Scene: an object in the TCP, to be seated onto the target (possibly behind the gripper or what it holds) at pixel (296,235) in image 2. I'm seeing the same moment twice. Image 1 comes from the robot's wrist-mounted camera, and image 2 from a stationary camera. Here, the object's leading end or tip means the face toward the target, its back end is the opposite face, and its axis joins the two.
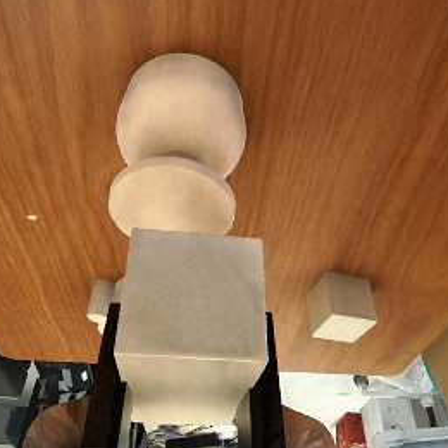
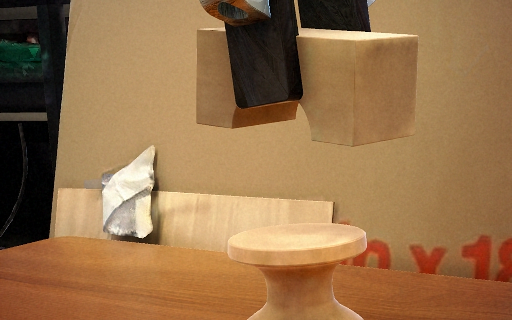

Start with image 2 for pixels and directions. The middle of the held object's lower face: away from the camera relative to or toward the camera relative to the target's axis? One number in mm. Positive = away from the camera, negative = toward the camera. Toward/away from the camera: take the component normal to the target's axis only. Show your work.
Image 2: leading end at (302, 129), target at (296, 235)
Image 1: leading end at (190, 293), target at (171, 213)
Let g be the gap along the axis, d the offset away from image 2's camera, and s the offset to the right in image 2
s ≈ 3.7 mm
In image 2 it looks 31.1 mm out along the axis: 0.98 g + 0.19 d = 31.1
In image 1 it looks 7.9 mm across the axis (right is positive): 0.72 d + 0.7 s = 7.9
Solving: g = 30.3 mm, d = 7.4 mm
Final answer: 7.4
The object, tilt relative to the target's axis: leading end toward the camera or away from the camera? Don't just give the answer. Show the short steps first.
If it were straight, the object would be seen about 84° from end-on
It's seen about 81° from end-on
Its back end leans 84 - 81 = 3° toward the camera, so its leading end points away from the camera
Final answer: away
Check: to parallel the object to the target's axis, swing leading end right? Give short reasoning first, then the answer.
Leading end at (302, 129)
20 mm back along its center line: (303, 62)
If it were straight, that would be at (298, 61)
The difference has a component of 5.2 px right
At about 3.41 px/mm, that's 5.2 / 3.41 = 1.5 mm
Its back end leans asin(1.5 / 20) = 4° that way, so its leading end points left
Final answer: yes
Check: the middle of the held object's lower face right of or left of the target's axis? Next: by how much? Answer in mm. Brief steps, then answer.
Leading end at (302, 129), target at (296, 235)
Gap along the axis ≈ 30.3 mm
Pushed straight on, it lands at (308, 230)
Its miss has a component of 12.7 px right
Scale that way ≈ 3.38 px/mm
Offset = 12.7 / 3.38 = 3.8 mm
Final answer: right, 3.8 mm
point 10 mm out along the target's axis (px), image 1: (168, 238)
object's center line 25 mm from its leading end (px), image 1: (184, 383)
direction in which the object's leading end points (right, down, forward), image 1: [0.02, -0.84, 0.55]
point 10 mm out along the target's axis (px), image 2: (294, 201)
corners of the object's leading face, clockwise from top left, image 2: (195, 123), (260, 114), (415, 135), (353, 147)
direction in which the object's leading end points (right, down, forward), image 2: [-0.01, 0.98, 0.18]
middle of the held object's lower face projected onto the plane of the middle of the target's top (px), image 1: (197, 212)
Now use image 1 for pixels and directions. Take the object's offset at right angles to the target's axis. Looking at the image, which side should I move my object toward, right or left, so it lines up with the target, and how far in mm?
Left, 8.0 mm
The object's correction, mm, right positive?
-8.0 mm
